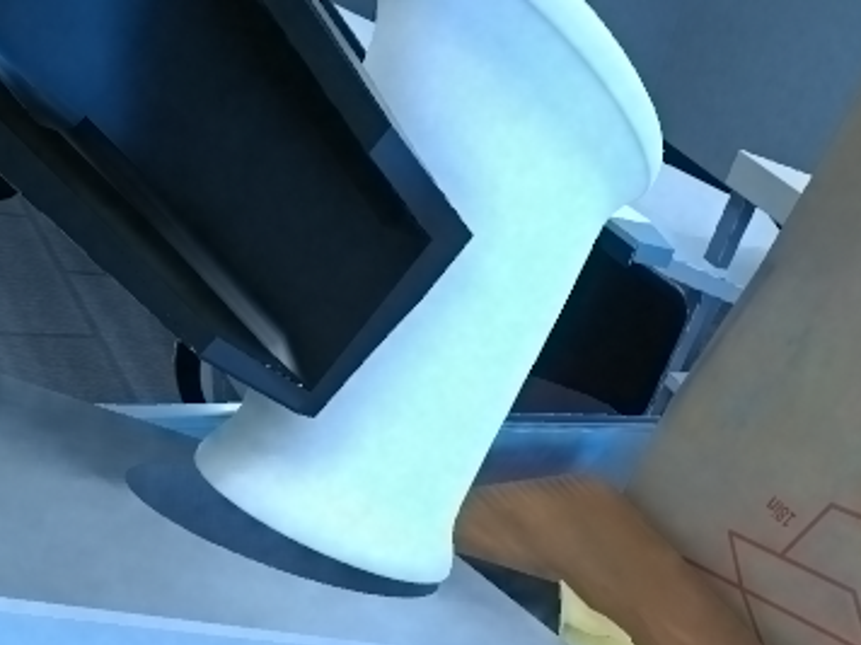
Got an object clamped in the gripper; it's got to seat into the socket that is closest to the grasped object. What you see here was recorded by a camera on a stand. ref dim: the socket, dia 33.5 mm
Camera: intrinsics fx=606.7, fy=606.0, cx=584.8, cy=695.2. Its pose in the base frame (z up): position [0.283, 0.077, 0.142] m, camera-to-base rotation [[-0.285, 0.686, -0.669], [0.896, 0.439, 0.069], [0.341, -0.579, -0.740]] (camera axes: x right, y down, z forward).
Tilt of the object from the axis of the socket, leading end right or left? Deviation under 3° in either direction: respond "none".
Left
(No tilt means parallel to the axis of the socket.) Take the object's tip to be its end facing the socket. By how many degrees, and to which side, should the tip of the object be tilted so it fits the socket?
4° to the right
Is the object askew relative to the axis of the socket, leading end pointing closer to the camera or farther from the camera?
Farther
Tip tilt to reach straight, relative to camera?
3° toward the camera.
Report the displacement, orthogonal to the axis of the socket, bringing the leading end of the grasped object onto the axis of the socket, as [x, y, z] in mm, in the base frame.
[2.9, -1.7, 1.6]
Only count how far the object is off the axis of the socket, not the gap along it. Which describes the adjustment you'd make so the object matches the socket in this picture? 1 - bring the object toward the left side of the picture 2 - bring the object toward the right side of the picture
1
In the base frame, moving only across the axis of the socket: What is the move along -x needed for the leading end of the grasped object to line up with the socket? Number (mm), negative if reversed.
-2.9
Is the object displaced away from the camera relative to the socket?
Yes
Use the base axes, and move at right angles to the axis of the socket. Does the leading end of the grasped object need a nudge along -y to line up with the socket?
Yes
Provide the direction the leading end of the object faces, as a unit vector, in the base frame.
[0.48, -0.09, -0.87]
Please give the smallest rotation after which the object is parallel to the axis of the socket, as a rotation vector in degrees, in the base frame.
[5, -1, 3]
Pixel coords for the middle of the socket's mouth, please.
[301, 529]
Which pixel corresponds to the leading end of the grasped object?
[334, 516]
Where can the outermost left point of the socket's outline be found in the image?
[132, 466]
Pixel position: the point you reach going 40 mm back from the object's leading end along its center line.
[487, 163]
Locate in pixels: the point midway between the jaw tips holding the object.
[437, 387]
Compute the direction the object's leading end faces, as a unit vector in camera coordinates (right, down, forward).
[-0.52, 0.79, 0.32]
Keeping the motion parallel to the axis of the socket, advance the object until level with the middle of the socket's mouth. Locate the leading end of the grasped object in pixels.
[328, 534]
